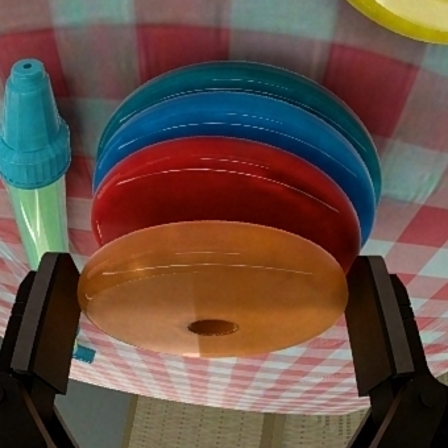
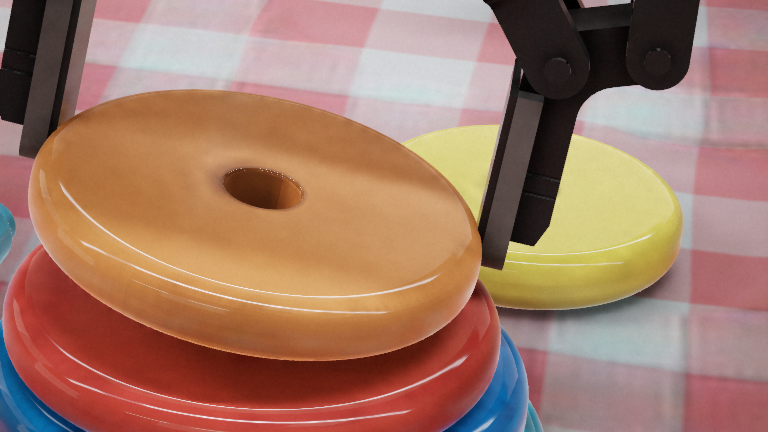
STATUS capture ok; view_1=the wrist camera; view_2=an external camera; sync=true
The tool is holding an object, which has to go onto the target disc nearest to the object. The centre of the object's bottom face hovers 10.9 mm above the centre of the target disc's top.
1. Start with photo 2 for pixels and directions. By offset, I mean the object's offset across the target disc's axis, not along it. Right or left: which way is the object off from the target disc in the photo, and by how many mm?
Left, 1.3 mm
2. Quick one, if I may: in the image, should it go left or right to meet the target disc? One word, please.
right
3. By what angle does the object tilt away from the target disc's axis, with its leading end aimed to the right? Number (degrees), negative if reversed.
-7
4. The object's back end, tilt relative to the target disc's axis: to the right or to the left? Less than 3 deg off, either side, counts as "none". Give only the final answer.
right
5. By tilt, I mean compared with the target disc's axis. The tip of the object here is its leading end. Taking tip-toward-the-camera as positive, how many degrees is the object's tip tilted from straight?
-2 degrees
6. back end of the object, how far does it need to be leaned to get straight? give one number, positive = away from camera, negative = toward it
+2°
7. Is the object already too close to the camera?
Yes
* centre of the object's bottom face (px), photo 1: [212, 292]
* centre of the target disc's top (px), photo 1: [220, 263]
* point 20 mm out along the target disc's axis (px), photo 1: [212, 316]
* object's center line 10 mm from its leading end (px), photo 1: [212, 319]
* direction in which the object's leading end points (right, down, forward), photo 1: [-0.01, -0.81, 0.59]
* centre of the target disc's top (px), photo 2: [254, 293]
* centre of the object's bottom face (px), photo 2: [250, 246]
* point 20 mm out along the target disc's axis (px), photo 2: [260, 202]
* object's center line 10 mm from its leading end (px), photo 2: [260, 201]
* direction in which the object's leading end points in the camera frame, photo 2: [-0.20, 0.86, 0.47]
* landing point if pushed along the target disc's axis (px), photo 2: [247, 295]
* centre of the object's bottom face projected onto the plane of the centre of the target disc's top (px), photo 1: [217, 264]
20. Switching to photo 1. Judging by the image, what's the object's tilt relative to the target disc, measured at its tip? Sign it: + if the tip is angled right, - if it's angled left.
-8°
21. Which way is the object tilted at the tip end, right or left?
Left
